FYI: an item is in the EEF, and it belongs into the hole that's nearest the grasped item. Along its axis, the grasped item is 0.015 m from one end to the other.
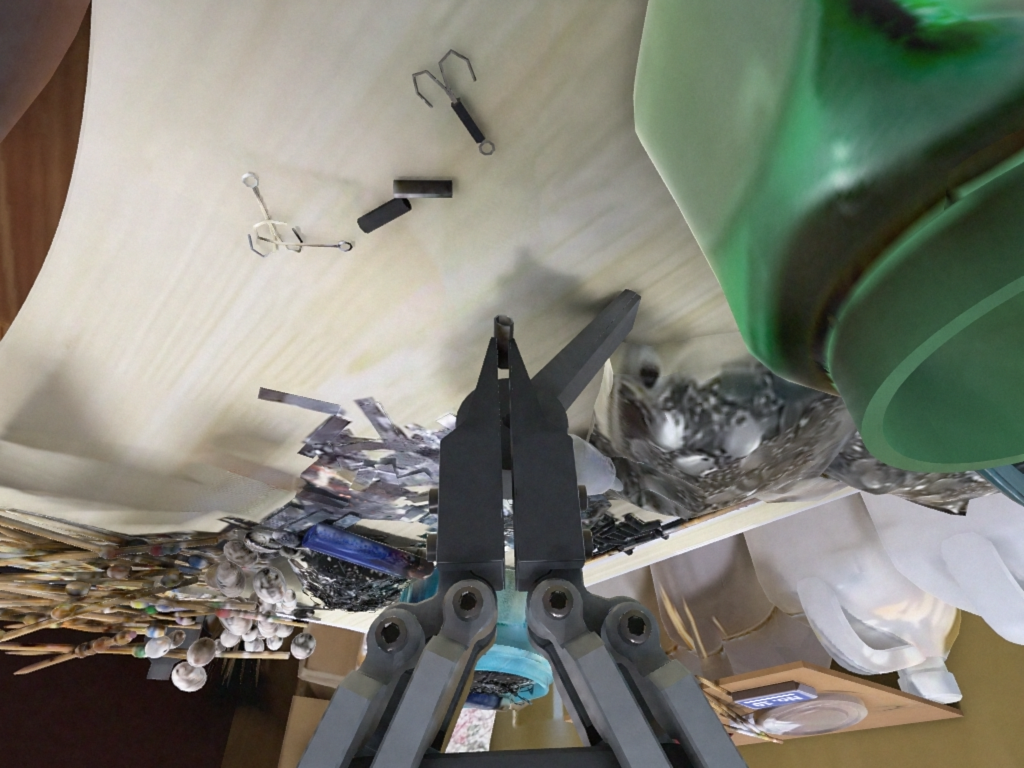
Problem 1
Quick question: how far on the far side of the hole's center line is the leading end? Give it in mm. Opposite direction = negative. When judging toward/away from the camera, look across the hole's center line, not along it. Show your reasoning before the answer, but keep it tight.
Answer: Leading end at (502, 363), hole at (512, 421)
Gap along the axis ≈ 18.7 mm
Pushed straight in, it lands at (501, 405)
Its miss has a component of 15.9 px further from the camera
Scale that way ≈ 2.85 px/mm
Offset = 15.9 / 2.85 = 5.6 mm
So: 5.6
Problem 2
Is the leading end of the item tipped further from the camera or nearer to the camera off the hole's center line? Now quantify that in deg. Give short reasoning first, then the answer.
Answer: If it were straight, the item would be seen about 40° from end-on
It's seen about 46° from end-on
Its back end leans 46 - 40 = 6° further from the camera, so its leading end points nearer to the camera
So: nearer, 6 deg
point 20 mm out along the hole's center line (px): (514, 377)
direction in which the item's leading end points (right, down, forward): [-0.03, 0.69, 0.72]
